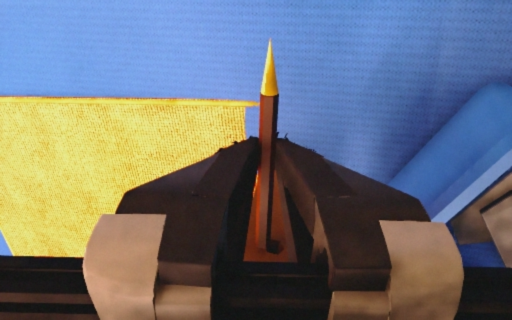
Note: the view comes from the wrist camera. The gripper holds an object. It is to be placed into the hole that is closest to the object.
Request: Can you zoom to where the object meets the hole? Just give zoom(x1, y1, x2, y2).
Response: zoom(220, 190, 320, 290)
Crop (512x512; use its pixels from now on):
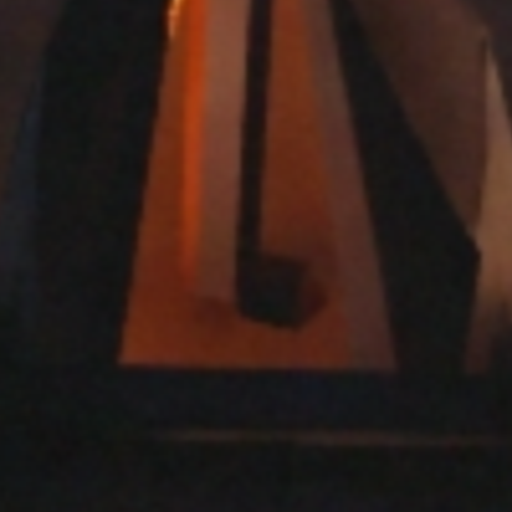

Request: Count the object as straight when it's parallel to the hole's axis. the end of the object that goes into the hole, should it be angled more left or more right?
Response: left

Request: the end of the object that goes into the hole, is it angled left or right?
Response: right

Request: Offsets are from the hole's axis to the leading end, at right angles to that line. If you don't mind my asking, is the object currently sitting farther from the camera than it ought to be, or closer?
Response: closer

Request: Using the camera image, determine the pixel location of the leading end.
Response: [218, 277]

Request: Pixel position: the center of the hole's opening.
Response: [275, 289]

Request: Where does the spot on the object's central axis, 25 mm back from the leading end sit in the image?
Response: [230, 62]

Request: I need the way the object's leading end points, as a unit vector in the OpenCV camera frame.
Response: [-0.03, 0.84, 0.54]

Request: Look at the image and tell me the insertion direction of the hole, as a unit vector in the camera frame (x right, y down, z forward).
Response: [-0.18, 0.82, 0.54]

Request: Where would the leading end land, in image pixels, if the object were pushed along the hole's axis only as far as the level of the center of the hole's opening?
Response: [214, 294]

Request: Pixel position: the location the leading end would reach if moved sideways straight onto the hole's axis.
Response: [280, 273]

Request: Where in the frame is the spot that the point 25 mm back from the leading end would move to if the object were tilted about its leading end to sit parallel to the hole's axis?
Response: [274, 68]
